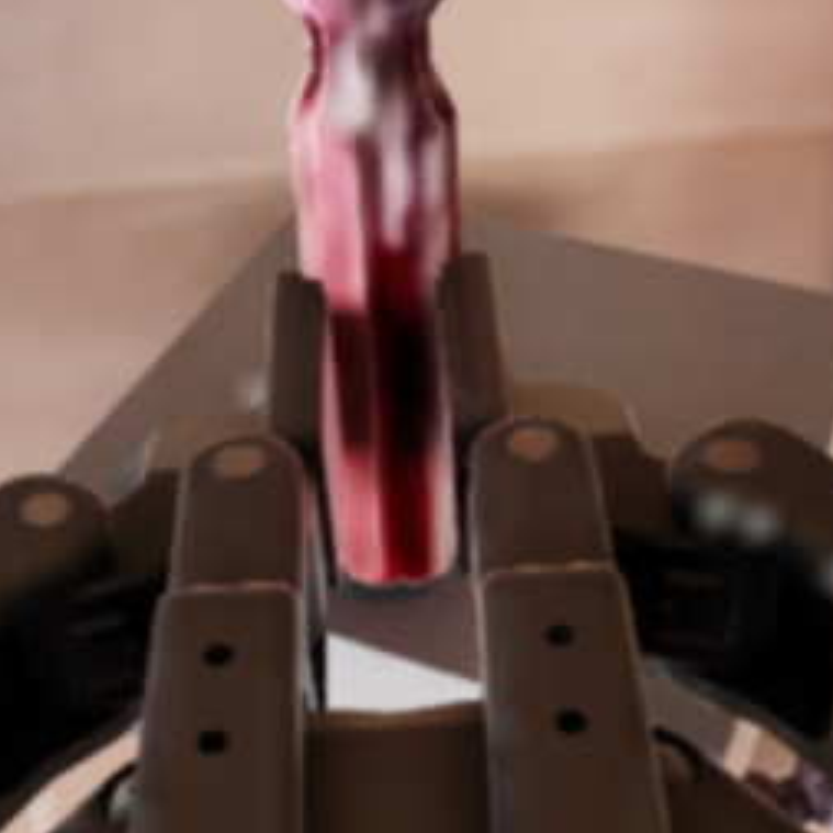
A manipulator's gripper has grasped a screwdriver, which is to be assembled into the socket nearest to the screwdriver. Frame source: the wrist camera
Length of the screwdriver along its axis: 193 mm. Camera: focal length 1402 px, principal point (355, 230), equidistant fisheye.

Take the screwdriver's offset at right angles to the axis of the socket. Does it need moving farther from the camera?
Yes.

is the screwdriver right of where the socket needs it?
yes

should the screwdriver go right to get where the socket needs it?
no

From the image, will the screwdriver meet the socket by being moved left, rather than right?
Yes

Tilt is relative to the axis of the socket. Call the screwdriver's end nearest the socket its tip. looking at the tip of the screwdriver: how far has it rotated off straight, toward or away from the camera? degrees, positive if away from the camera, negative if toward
-11°
